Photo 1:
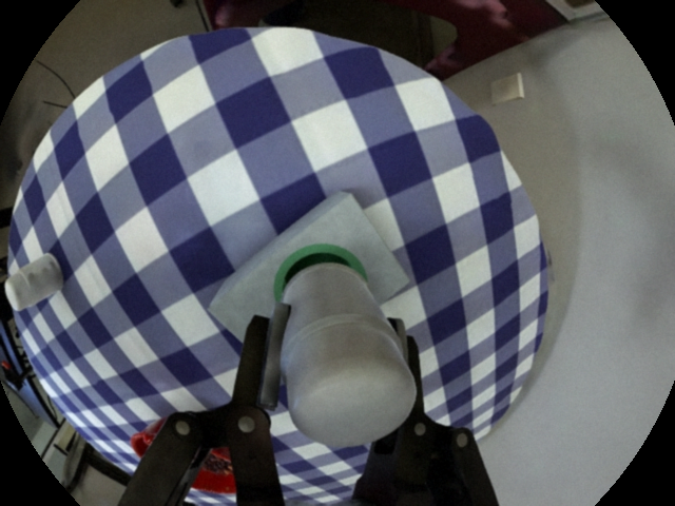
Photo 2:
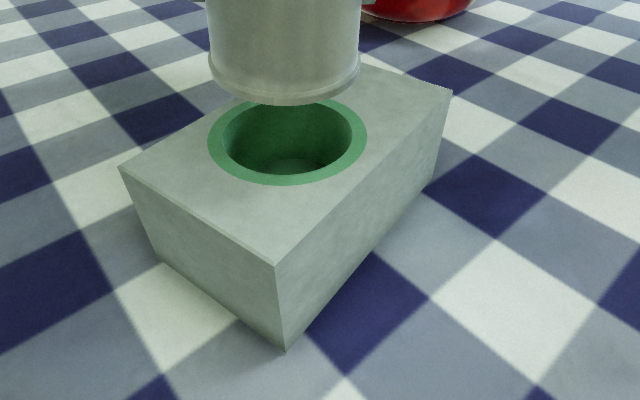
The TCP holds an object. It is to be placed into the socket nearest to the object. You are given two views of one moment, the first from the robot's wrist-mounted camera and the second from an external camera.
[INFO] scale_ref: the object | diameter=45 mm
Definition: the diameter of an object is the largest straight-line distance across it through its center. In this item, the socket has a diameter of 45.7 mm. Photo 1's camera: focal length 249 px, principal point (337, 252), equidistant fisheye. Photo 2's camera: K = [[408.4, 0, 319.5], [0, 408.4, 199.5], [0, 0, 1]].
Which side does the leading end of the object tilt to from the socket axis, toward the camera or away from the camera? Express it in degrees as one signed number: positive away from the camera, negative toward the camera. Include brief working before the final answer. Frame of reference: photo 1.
Leading end at (327, 307)
50 mm back along its center line: (345, 373)
If it were straight, that would be at (348, 382)
The difference has a component of 10.1 px toward the camera
At about 2.16 px/mm, that's 10.1 / 2.16 = 4.7 mm
Its tail end leans asin(4.7 / 50) = 5° that way, so its leading end points away from the camera
So: +5
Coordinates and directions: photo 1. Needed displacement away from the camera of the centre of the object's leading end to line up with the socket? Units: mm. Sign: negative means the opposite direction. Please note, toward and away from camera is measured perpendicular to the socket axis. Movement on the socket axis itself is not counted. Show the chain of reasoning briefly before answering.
Photo 1: leading end at (327, 307), socket at (321, 290)
Photo 2: leading end at (285, 62), socket at (287, 133)
Let g be the gap along the axis, d the offset away from photo 1's camera, and s the offset to the right in photo 1
s ≈ 0.5 mm
In photo 1 it looks 9.0 mm out along the axis: 0.43 g + 0.9 d = 9.0
In photo 2 it looks 21.1 mm out along the axis: 0.83 g + 0.52 d - 0.23 s = 21.1
Solving: g = 27.5 mm, d = -3.2 mm
So: +3.2
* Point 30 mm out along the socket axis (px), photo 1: (328, 316)
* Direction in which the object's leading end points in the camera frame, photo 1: [-0.14, -0.19, 0.97]
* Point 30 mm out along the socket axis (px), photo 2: (281, 50)
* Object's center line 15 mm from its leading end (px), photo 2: (284, 12)
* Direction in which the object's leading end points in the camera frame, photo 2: [-0.04, 0.66, 0.75]
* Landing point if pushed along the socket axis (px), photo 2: (290, 138)
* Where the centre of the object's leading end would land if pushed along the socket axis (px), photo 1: (321, 285)
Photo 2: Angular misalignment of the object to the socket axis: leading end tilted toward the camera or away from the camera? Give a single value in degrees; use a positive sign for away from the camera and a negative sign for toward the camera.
+5
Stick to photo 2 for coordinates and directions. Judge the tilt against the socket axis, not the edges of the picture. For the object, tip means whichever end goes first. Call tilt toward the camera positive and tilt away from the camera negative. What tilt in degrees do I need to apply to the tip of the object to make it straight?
+5°
